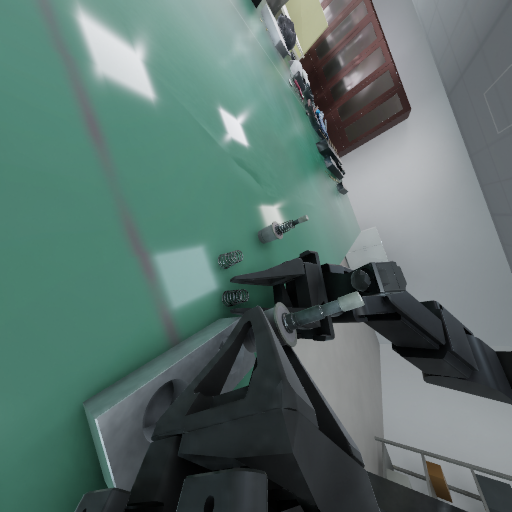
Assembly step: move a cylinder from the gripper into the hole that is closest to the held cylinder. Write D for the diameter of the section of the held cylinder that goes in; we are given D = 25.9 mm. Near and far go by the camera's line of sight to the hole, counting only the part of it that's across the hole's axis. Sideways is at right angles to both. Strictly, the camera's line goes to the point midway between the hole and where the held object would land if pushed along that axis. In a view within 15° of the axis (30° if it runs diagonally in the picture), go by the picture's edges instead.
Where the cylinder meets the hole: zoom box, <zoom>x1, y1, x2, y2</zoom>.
<zoom>170, 200, 400, 430</zoom>
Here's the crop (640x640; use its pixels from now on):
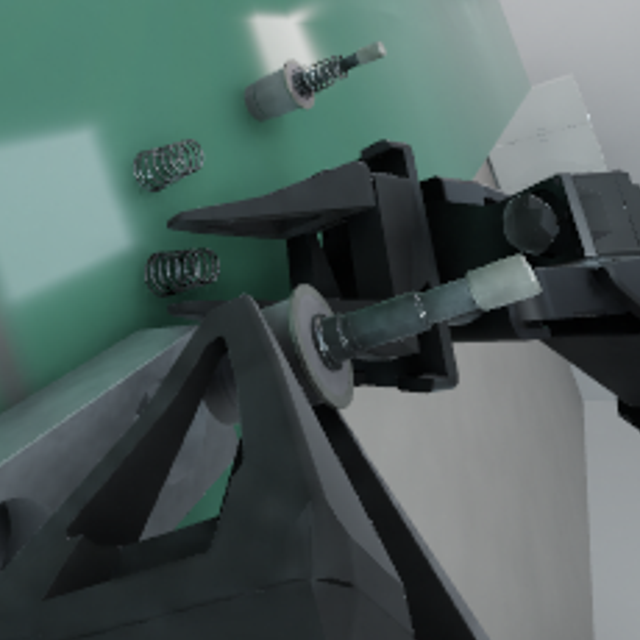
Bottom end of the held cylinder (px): (222, 377)
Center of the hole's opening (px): (171, 427)
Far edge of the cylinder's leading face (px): (246, 381)
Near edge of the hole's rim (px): (133, 427)
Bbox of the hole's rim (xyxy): [132, 374, 205, 485]
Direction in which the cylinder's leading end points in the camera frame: [-0.81, 0.44, 0.37]
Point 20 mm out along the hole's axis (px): (220, 431)
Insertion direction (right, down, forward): [-0.76, 0.28, 0.59]
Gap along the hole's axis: 23 mm
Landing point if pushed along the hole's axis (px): (166, 377)
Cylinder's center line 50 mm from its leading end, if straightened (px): (390, 375)
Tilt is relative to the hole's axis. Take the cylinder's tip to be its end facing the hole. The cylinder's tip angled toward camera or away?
toward
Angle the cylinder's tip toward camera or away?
away
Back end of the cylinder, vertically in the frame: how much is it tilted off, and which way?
14.3°, up
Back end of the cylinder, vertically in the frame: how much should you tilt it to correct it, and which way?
14.3°, down
